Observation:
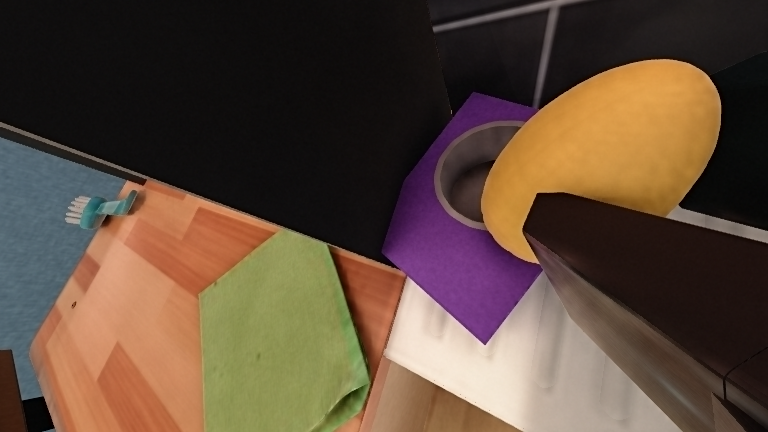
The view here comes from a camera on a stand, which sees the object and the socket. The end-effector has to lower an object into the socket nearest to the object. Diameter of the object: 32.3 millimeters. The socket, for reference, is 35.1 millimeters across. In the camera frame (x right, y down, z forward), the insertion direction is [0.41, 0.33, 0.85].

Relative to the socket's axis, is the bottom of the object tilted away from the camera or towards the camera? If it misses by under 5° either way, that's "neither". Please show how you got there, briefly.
Bottom at (545, 205)
30 mm back along its center line: (605, 142)
If it were straight, that would be at (580, 136)
The difference has a component of 5.0 px towards the camera
At about 5.51 px/mm, that's 5.0 / 5.51 = 0.9 mm
Its tail end leans asin(0.9 / 30) = 2° that way, so its bottom points away from the camera
Answer: neither
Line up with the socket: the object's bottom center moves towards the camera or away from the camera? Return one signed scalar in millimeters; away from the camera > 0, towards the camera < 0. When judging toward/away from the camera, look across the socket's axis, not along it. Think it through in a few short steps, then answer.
Bottom at (545, 205), socket at (495, 172)
Gap along the axis ≈ 3.4 mm
Pushed straight in, it lands at (543, 209)
Its miss has a component of 32.7 px towards the camera
Scale that way ≈ 3.05 px/mm
Offset = 32.7 / 3.05 = 10.7 mm
Answer: 10.7
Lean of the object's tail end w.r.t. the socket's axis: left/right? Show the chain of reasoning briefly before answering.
Bottom at (545, 205)
30 mm back along its center line: (605, 142)
If it were straight, that would be at (580, 136)
The difference has a component of 25.9 px right
At about 8.21 px/mm, that's 25.9 / 8.21 = 3.2 mm
Its tail end leans asin(3.2 / 30) = 6° that way, so its bottom points left
Answer: Right
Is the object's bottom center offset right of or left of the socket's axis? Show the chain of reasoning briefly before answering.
Bottom at (545, 205), socket at (495, 172)
Gap along the axis ≈ 3.4 mm
Pushed straight in, it lands at (543, 209)
Its miss has a component of 54.7 px right
Scale that way ≈ 3.78 px/mm
Offset = 54.7 / 3.78 = 14.5 mm
Answer: Right
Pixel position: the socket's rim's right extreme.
(562, 176)
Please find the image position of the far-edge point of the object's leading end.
(554, 151)
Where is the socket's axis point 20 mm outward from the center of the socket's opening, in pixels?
(495, 132)
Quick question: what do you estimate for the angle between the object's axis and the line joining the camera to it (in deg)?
24°
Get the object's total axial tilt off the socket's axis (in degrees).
6°
